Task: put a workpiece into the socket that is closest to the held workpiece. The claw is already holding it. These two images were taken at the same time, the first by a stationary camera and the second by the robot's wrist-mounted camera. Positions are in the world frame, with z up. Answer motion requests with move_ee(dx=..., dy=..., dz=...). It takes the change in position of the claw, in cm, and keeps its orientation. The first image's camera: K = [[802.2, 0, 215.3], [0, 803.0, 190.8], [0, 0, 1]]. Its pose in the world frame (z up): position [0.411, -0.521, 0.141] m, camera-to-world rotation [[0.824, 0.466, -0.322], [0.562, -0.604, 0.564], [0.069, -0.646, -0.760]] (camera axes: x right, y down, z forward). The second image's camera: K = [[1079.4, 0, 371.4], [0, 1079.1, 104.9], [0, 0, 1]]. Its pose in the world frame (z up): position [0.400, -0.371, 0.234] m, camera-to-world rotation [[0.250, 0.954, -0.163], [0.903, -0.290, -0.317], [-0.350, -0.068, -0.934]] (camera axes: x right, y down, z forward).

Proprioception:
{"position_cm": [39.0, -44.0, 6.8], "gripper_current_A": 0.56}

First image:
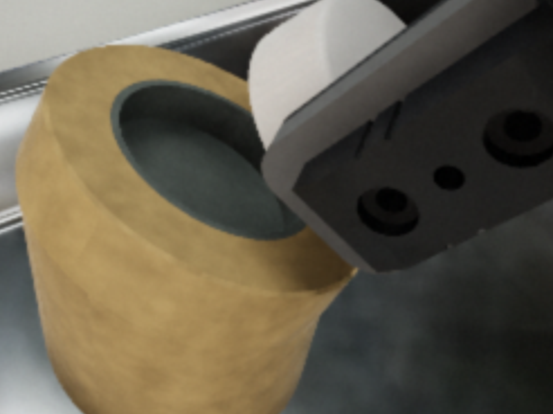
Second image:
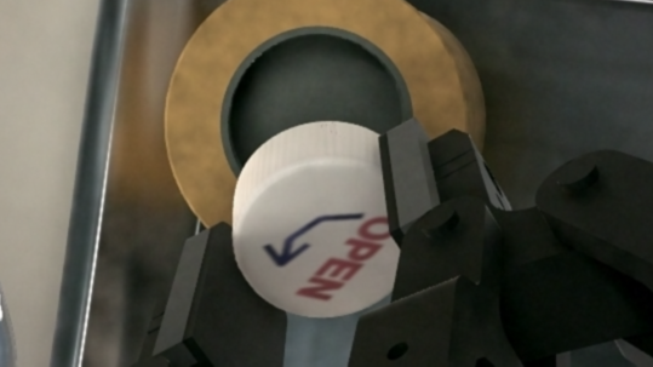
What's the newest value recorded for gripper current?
0.56 A

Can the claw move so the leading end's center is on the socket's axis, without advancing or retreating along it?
move_ee(dx=-1.2, dy=0.3, dz=0.2)

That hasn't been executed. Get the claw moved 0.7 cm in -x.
move_ee(dx=-0.7, dy=0.0, dz=0.0)
